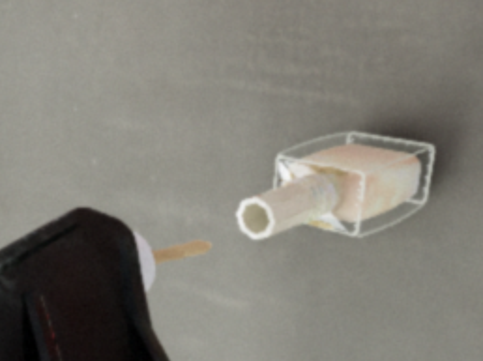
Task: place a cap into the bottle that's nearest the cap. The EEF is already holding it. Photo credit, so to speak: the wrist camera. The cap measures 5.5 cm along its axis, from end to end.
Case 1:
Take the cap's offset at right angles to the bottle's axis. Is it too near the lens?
No
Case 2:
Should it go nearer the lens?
Yes
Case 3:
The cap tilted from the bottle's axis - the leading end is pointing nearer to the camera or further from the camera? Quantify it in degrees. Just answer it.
Further, 3.4°
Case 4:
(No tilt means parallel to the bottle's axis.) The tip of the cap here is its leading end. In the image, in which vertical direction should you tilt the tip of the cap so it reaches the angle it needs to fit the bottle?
Up
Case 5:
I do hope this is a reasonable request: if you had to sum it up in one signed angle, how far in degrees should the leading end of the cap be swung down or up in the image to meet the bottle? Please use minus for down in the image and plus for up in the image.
+5.7°
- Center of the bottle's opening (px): [255, 218]
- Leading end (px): [208, 244]
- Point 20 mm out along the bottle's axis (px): [204, 238]
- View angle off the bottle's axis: 38.8°
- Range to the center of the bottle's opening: 20.7 cm
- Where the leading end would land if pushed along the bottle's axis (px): [254, 226]
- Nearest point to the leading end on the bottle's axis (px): [208, 237]
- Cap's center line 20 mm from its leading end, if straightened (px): [151, 267]
